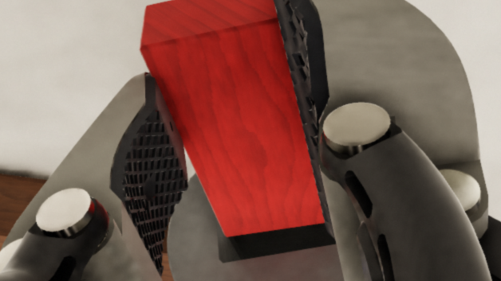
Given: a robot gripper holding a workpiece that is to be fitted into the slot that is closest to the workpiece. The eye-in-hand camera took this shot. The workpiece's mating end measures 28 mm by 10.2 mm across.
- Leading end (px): [277, 223]
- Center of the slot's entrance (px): [278, 226]
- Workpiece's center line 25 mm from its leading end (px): [258, 160]
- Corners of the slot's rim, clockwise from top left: [215, 211], [336, 189], [347, 242], [219, 263]
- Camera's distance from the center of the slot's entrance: 17.2 cm
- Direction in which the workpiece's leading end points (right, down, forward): [0.25, 0.68, 0.69]
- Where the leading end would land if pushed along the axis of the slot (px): [279, 227]
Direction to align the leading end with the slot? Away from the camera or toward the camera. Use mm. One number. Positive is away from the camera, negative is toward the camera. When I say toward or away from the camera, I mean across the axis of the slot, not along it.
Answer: +0.4
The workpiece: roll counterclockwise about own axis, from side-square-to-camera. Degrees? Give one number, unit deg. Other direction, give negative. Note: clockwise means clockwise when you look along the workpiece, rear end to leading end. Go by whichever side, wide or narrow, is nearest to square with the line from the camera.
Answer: -10
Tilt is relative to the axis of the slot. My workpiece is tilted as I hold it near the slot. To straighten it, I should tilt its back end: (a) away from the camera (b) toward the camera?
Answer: b
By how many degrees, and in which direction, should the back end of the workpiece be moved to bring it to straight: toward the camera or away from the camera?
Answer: 10°, toward the camera
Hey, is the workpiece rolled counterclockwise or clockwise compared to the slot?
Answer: Clockwise
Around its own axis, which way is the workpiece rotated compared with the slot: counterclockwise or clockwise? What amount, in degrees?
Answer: 2 degrees clockwise
